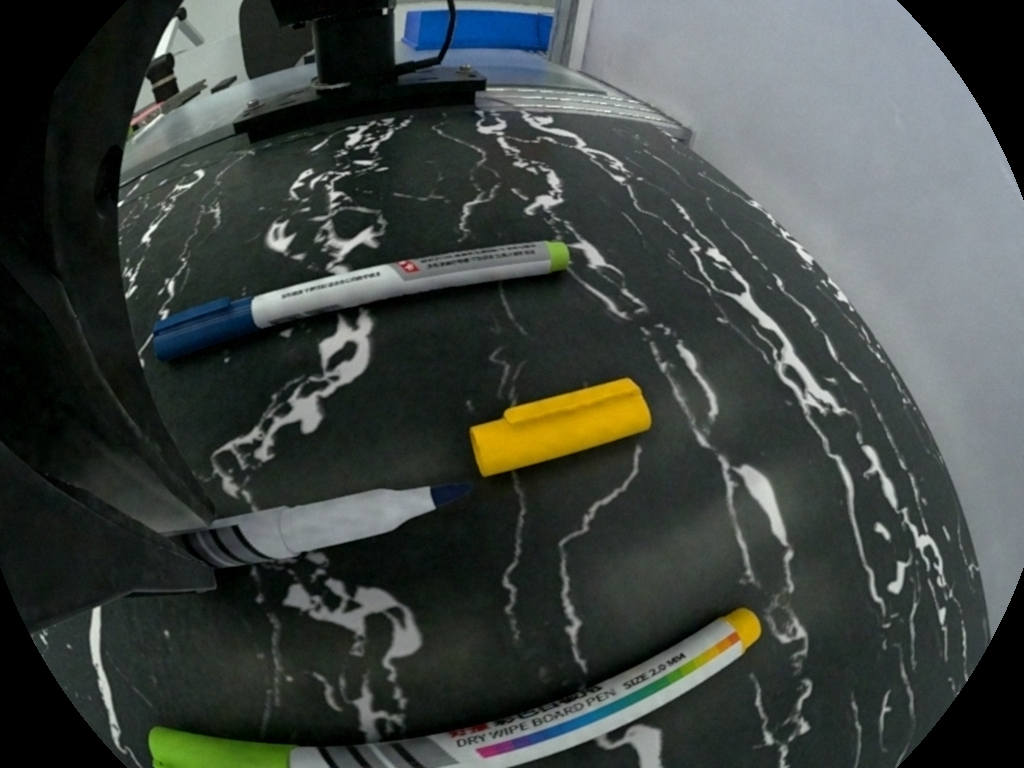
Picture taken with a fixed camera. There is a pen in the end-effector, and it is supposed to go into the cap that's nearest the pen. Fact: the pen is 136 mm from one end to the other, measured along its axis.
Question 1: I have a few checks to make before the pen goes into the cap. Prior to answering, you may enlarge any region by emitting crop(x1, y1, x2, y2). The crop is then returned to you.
crop(280, 360, 580, 660)
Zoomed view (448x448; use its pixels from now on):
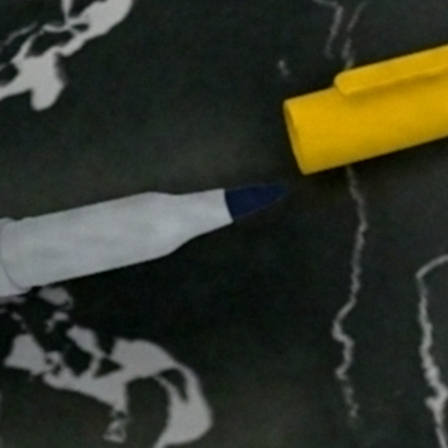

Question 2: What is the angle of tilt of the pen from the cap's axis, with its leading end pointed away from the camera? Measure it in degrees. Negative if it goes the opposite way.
-4

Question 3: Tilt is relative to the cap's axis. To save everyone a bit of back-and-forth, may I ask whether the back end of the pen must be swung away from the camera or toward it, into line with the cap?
Toward

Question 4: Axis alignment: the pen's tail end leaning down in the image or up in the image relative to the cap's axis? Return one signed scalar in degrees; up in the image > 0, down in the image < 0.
-1

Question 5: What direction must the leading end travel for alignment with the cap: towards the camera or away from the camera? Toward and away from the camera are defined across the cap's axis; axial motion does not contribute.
Away

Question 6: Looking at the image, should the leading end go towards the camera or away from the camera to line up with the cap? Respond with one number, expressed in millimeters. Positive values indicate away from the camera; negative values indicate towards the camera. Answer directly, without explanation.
+11.6

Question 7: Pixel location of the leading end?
x=287, y=188

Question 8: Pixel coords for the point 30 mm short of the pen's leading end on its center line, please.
x=61, y=245

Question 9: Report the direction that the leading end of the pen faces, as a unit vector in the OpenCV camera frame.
[0.95, -0.26, 0.17]

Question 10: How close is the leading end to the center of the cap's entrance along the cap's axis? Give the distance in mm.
3.6 mm

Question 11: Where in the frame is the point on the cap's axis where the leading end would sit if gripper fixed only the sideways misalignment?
x=269, y=144

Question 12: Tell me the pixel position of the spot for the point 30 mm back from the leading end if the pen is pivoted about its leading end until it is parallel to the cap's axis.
x=53, y=242
